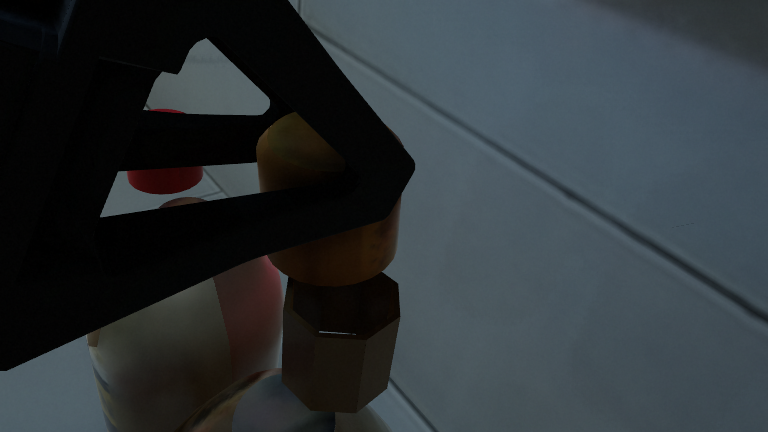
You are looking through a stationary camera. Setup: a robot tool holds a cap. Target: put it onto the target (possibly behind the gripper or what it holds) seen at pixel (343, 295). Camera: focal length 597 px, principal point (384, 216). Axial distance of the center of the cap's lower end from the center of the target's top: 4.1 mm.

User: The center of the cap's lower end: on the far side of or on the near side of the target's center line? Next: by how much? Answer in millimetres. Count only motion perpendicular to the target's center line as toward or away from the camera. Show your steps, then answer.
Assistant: Leading end at (331, 239), target at (343, 295)
Gap along the axis ≈ 4.1 mm
Pushed straight on, it lands at (330, 251)
Its miss has a component of 42.6 px to the far side
Scale that way ≈ 2.74 px/mm
Offset = 42.6 / 2.74 = 15.5 mm
Answer: 15.5 mm to the far side
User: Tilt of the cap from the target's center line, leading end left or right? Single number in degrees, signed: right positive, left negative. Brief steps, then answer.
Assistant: Leading end at (331, 239)
20 mm back along its center line: (333, 172)
If it were straight, that would be at (337, 171)
The difference has a component of 3.6 px left
At about 4.35 px/mm, that's 3.6 / 4.35 = 0.8 mm
Its tail end leans asin(0.8 / 20) = 2° that way, so its leading end points right
Answer: 2
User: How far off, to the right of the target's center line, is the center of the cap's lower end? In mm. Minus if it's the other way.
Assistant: -4.0
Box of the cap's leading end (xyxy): [263, 199, 397, 286]
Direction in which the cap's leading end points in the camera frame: [-0.07, 0.80, 0.60]
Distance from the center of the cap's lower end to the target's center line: 16.1 mm
